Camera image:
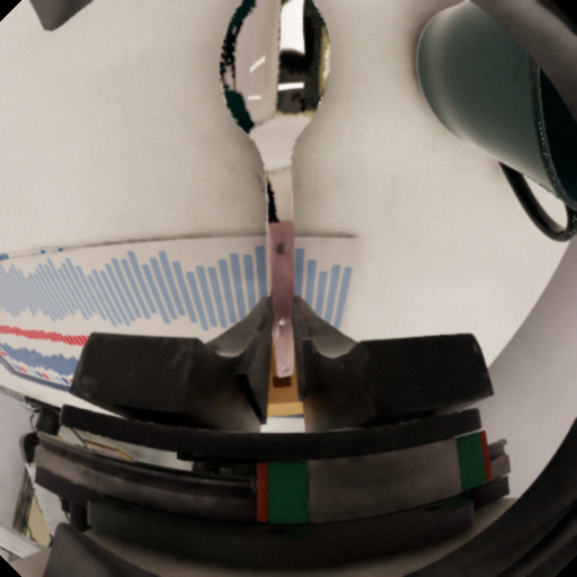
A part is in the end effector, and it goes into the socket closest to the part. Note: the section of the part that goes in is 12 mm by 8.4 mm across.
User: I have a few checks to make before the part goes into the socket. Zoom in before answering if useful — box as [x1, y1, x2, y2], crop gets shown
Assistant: [240, 310, 360, 430]
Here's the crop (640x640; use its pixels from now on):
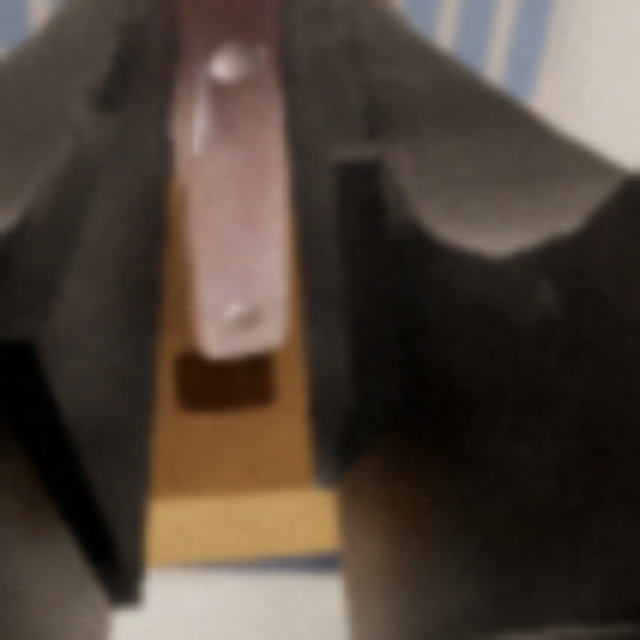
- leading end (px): x=238, y=339
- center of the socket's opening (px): x=225, y=379
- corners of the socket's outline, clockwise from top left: x=171, y=351, x=271, y=343, x=279, y=407, x=177, y=415
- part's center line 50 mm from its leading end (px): x=229, y=81
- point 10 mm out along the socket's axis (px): x=224, y=342
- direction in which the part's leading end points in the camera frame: [0.01, 0.79, 0.61]
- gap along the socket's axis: 10 mm
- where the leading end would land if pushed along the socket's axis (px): x=238, y=377
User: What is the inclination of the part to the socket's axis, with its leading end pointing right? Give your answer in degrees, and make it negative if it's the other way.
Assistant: 1
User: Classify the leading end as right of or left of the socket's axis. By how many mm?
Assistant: right, 2 mm
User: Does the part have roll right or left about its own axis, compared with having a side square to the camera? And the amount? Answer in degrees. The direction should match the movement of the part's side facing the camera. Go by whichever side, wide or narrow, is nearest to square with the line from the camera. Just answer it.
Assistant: right, 12 degrees
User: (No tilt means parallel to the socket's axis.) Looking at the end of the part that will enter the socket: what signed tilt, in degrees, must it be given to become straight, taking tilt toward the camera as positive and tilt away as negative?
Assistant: -3°
